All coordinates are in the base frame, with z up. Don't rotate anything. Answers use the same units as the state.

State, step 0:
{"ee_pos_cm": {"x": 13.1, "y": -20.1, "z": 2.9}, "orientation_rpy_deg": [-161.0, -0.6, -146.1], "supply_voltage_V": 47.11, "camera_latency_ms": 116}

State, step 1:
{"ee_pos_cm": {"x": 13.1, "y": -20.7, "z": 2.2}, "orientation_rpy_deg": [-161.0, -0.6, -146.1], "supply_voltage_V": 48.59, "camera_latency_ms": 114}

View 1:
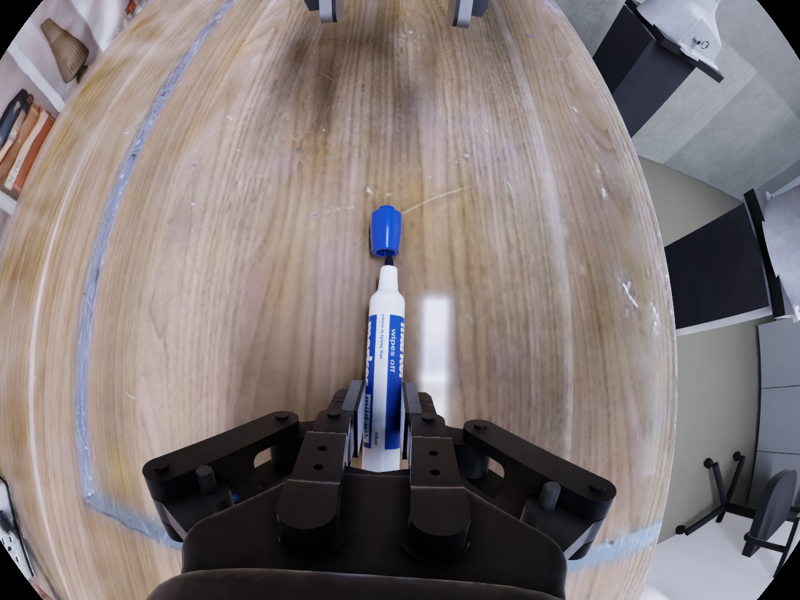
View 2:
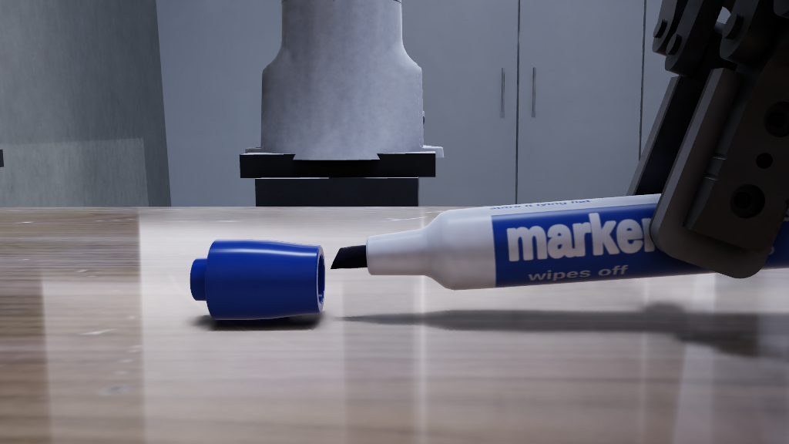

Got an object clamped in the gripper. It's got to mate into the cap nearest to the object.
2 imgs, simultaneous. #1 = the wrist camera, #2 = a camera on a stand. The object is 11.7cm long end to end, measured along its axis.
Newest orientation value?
[-161.0, -0.6, -146.1]
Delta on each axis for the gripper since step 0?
{"x": 0.0, "y": -0.6, "z": -0.7}
